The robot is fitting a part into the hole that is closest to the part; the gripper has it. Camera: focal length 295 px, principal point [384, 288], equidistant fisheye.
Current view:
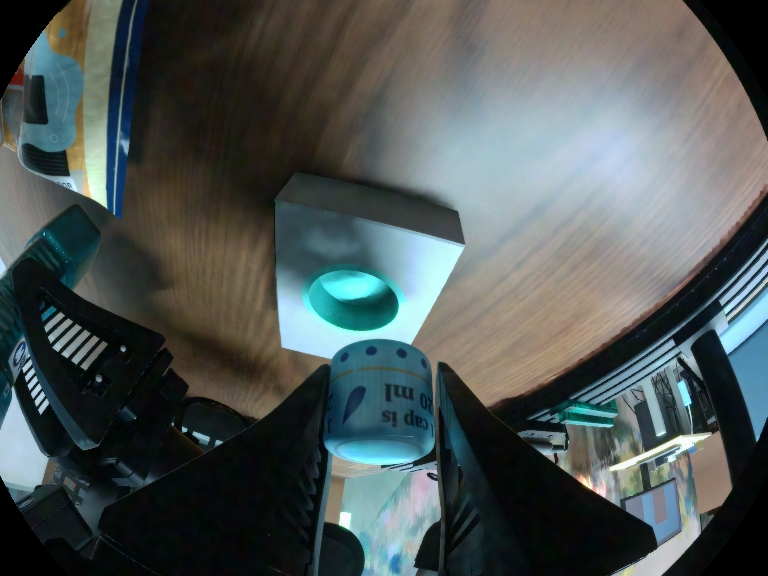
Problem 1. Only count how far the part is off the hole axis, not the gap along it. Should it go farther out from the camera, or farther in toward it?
Farther out from the camera, 3.3 mm.

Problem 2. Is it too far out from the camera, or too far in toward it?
Too far in toward the camera, 3.3 mm.

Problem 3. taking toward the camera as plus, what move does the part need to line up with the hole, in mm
-3.3 mm

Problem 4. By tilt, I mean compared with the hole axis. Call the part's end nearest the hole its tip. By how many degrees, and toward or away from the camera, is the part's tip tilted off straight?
6 degrees, away from the camera.

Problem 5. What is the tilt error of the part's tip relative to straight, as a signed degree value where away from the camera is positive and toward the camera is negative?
+6°

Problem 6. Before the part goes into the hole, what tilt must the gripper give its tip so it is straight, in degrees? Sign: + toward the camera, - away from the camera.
+6°

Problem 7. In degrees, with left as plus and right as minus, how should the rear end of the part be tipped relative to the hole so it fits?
+4°

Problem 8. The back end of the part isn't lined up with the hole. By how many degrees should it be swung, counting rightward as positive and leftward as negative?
-4°

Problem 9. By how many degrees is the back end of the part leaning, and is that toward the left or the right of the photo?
4°, toward the right.

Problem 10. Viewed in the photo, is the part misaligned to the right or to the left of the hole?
Right
